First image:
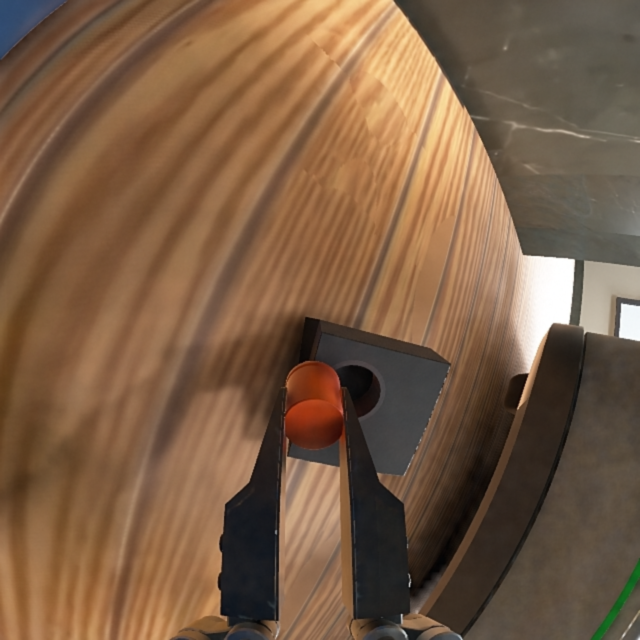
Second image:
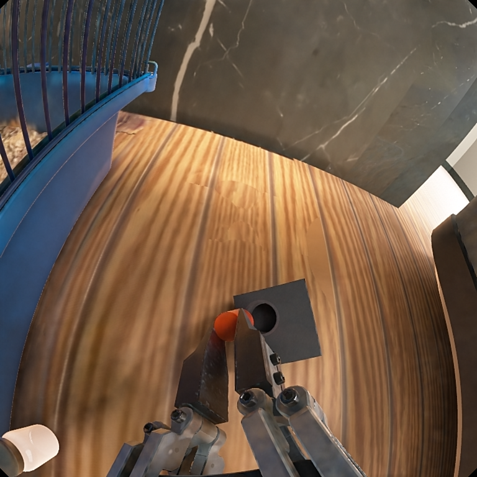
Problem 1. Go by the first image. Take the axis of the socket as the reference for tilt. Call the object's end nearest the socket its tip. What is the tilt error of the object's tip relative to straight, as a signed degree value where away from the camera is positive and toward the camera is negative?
-4°

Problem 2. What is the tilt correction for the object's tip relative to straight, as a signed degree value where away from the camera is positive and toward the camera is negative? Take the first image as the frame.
+4°

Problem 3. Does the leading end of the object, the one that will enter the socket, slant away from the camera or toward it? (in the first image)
toward

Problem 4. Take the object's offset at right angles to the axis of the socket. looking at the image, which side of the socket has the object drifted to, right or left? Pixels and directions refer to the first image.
left

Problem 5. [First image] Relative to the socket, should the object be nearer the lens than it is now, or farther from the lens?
Farther
